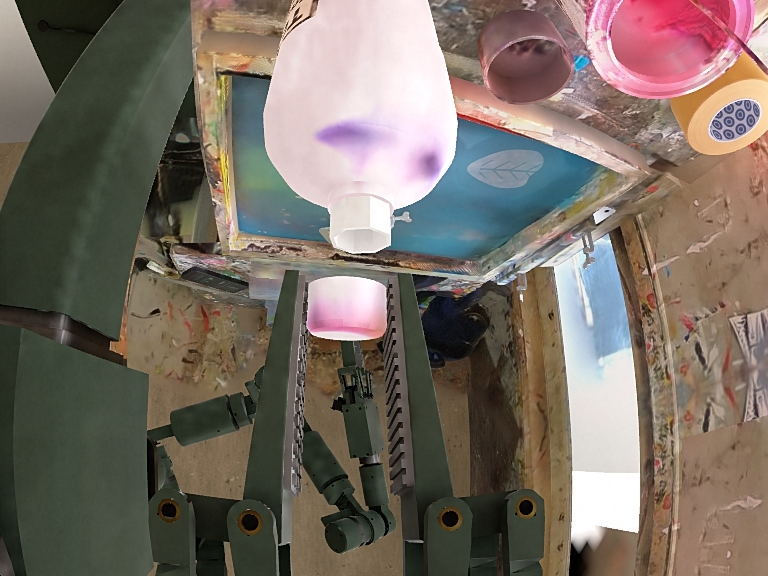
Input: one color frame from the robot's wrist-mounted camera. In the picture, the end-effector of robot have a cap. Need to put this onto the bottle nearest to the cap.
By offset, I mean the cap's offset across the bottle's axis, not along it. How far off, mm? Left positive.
4.5 mm

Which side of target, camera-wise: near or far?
Far.

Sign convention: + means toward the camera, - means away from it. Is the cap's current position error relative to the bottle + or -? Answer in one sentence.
The error is -.
